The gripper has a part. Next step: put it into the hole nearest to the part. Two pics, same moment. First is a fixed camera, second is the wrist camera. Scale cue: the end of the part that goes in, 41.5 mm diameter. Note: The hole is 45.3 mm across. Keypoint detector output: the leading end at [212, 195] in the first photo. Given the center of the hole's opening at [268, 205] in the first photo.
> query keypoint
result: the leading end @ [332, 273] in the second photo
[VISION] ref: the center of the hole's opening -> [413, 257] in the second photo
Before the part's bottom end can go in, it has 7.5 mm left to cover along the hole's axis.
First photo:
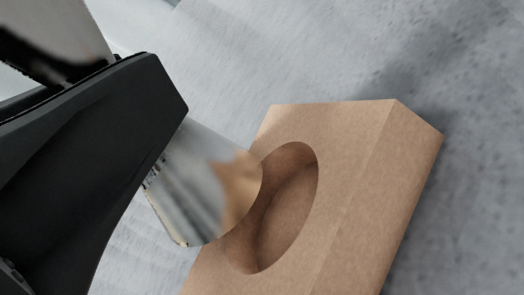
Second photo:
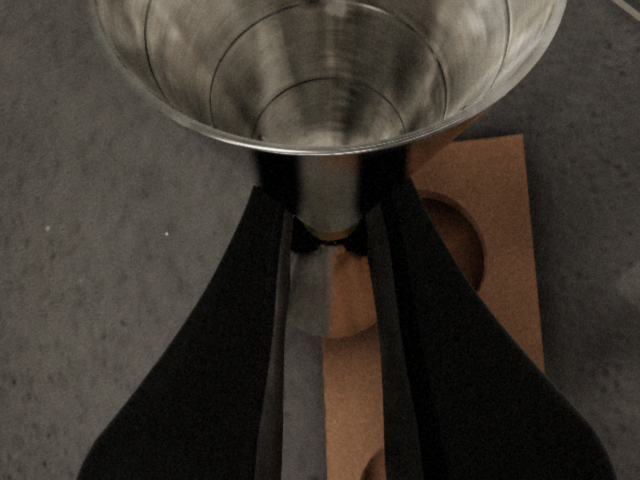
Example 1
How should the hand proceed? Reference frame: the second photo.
Swing the part's rear end 13 degrees left and 14 degrees down in the image, pivoting on its leading end. Move the part 25 mm right and 5 mm up in the image. Then push it straight in.
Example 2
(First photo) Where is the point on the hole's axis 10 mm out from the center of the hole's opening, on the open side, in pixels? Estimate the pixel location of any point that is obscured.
[243, 191]
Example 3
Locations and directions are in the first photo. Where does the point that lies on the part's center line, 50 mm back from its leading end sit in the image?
[113, 98]
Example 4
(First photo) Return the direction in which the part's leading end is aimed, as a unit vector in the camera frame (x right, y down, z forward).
[0.53, 0.63, 0.58]
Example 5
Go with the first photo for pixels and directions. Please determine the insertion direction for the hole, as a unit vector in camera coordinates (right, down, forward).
[0.78, 0.46, 0.43]
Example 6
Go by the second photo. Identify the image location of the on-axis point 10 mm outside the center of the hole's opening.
[411, 255]
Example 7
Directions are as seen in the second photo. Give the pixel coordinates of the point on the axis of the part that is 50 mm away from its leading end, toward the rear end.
[330, 209]
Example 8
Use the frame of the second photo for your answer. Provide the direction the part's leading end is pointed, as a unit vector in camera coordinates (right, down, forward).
[0.03, 0.35, 0.94]
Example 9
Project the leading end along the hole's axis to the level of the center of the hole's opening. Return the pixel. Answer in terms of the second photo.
[337, 274]
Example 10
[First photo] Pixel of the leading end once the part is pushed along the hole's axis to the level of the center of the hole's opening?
[229, 204]
